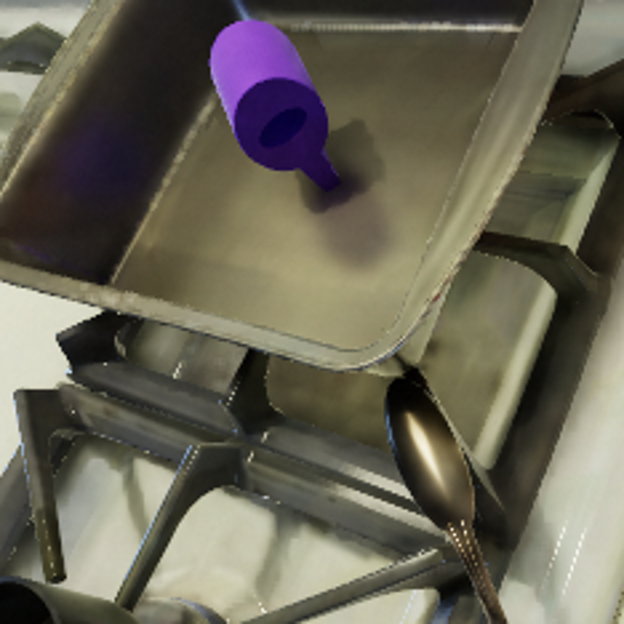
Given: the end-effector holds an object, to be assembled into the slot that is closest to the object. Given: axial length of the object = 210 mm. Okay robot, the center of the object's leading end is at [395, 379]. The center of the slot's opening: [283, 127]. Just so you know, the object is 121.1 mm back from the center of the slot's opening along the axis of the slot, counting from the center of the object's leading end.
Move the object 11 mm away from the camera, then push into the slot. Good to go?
Not yet. That move goes the wrong way. Tilt the object's rear end 3° towards the camera, pivoting on its leading end. Shift the object 11 mm towards the camera. Then push it straight in.
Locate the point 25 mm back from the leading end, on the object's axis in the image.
[421, 441]
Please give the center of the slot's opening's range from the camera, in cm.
26.5 cm
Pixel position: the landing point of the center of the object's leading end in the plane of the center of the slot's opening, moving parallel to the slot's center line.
[293, 152]
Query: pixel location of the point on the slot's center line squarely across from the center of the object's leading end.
[387, 362]
